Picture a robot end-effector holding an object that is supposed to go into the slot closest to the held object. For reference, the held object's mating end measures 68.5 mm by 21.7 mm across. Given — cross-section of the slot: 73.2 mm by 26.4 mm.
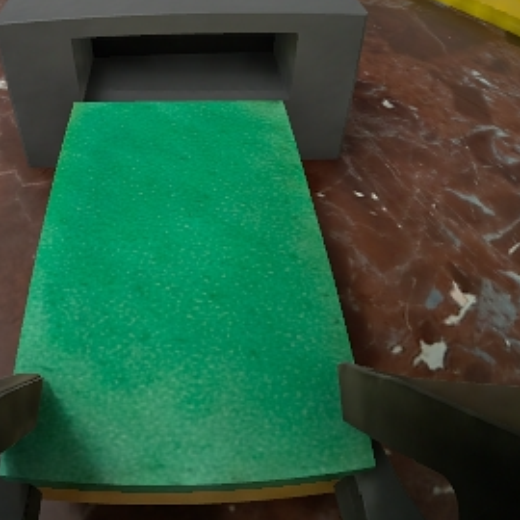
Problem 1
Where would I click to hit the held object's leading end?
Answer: (178, 126)

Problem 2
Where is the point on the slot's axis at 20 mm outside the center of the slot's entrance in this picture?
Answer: (187, 103)

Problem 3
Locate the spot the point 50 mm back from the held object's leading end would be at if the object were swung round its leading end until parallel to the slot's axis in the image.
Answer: (182, 241)

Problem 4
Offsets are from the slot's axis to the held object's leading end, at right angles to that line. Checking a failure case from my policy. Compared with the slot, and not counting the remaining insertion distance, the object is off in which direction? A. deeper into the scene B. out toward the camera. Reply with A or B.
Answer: A

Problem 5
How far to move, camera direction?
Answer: 17.2 mm toward the camera.

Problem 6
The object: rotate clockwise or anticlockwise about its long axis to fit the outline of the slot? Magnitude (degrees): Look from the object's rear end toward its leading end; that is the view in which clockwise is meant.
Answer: Anticlockwise, 1°

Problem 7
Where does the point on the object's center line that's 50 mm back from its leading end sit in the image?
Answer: (182, 241)

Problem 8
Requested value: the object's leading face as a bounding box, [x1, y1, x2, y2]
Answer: [74, 100, 282, 152]

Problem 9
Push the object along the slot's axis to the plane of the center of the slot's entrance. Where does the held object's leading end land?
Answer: (178, 111)

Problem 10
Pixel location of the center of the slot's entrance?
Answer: (185, 69)

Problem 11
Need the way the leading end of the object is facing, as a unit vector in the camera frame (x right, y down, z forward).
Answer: [-0.03, -0.64, 0.77]

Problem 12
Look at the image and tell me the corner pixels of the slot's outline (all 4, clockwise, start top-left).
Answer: (70, 38), (298, 32), (290, 99), (81, 105)

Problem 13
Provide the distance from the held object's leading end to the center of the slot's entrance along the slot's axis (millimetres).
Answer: 8.5 mm

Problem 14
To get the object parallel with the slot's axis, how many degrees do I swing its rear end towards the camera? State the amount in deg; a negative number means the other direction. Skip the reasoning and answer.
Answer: 0

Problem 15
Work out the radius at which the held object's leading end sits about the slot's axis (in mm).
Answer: 17.5 mm

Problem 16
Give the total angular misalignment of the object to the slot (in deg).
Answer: 0°
